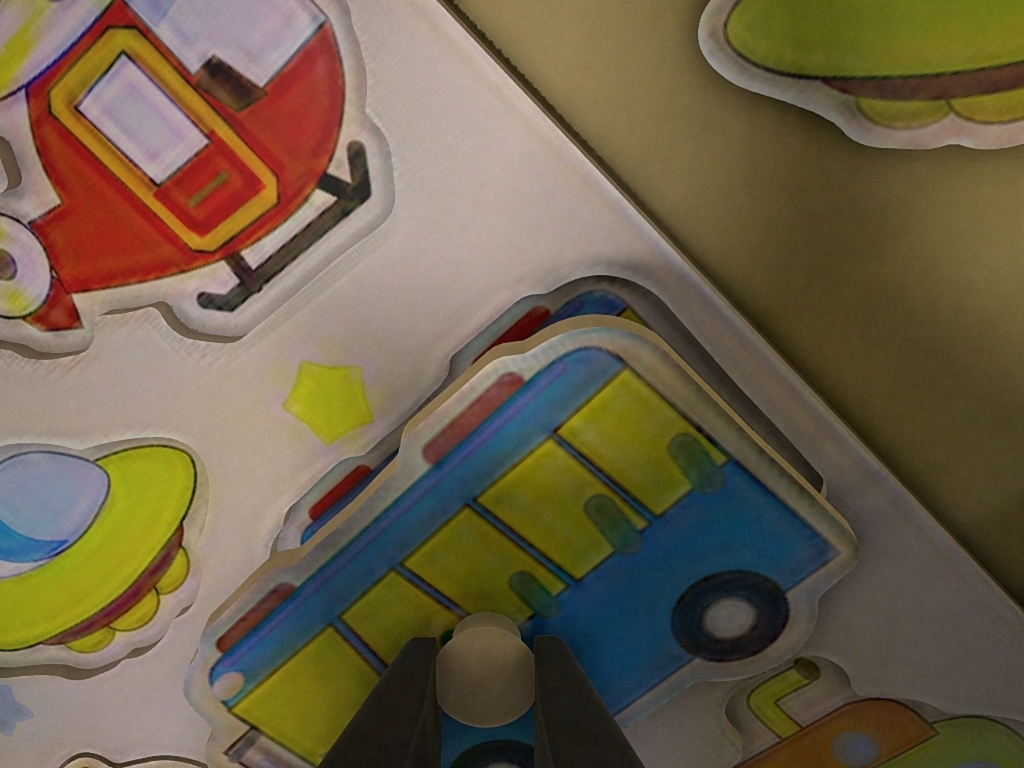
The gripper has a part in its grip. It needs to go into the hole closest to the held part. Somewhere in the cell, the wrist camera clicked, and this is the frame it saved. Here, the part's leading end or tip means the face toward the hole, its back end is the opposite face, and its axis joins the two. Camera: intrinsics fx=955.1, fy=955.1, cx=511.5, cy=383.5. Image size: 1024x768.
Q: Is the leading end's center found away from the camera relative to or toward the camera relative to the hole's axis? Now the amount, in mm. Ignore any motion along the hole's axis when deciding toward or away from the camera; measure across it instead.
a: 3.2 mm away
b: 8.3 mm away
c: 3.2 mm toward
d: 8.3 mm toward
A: c
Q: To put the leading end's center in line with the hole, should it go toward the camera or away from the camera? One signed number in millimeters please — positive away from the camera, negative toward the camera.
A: 3.2
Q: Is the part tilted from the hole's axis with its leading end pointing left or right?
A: Left
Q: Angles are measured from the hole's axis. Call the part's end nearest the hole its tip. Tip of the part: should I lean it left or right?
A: Right.
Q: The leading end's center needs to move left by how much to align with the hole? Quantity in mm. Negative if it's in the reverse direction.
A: 0.5
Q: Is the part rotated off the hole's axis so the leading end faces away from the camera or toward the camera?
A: Toward
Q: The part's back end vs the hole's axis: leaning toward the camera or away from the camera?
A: Away
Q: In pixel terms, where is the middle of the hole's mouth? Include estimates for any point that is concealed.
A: (512, 547)
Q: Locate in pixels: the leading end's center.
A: (491, 628)
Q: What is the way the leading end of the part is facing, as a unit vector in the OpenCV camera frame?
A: [0.00, -0.44, 0.90]
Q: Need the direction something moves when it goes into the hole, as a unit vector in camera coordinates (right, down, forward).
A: [0.16, -0.36, 0.92]
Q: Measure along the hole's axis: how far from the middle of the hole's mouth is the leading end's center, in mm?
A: 23.5 mm
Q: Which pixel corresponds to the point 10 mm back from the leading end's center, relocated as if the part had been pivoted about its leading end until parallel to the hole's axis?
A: (474, 681)
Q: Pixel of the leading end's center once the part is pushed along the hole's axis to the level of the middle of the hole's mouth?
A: (521, 530)
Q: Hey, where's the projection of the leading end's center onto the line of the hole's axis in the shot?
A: (481, 647)
